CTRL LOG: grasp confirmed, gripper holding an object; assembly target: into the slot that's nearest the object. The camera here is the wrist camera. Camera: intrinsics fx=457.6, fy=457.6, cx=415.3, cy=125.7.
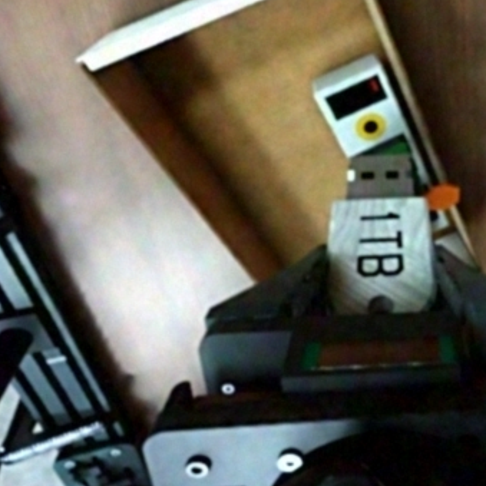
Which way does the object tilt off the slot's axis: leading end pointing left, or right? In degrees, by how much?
Right, 12.7°
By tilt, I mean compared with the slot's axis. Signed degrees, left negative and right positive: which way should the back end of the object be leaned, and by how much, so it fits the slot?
+12.7°
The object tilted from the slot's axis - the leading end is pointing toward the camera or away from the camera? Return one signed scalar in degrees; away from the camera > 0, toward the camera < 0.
-6.2
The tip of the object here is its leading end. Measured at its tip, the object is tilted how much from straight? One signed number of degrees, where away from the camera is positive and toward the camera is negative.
-6.2°
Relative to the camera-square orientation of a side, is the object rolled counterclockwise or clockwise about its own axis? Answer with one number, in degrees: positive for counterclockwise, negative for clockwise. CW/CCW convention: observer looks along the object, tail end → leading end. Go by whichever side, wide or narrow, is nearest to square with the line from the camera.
1.3
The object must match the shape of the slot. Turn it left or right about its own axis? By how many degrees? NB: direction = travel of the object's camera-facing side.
Left, 19.6°
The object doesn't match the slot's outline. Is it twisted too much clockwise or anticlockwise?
clockwise
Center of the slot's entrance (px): [356, 97]
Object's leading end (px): [380, 162]
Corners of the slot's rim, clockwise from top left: [327, 98], [376, 76], [385, 97], [337, 118]
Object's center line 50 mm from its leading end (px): [380, 230]
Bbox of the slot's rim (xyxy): [327, 76, 385, 118]
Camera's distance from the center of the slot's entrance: 34.4 cm
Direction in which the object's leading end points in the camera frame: [-0.07, -0.59, 0.80]
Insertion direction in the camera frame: [-0.26, -0.44, 0.86]
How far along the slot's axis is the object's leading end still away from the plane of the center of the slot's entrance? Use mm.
Can't tell exactly from this far: about 74 to 109 mm. A closer look would settle it.
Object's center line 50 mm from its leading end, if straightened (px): [399, 216]
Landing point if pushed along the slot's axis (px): [356, 97]
